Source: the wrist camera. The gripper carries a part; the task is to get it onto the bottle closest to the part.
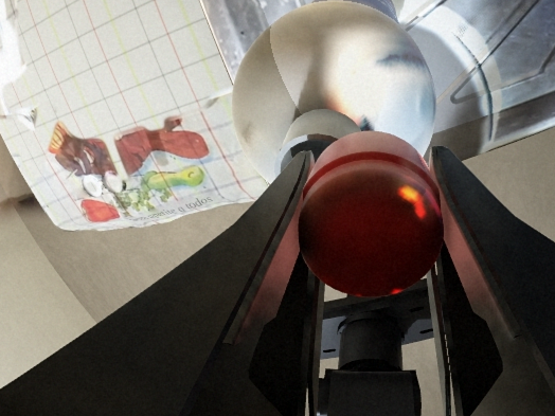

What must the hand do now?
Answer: Tilt the part's back end 14 degrees away from the camera, pivoting on its leading end. Move the part 12.8 mm left and 1.6 mm away from the camera. Then push it straight on.
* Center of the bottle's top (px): (318, 174)
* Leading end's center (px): (370, 187)
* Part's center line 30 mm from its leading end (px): (371, 242)
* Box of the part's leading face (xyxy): [311, 129, 430, 240]
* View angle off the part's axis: 18 degrees
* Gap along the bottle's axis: 5.8 mm
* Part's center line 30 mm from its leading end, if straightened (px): (369, 274)
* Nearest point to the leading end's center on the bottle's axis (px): (315, 186)
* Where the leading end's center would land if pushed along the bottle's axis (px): (370, 174)
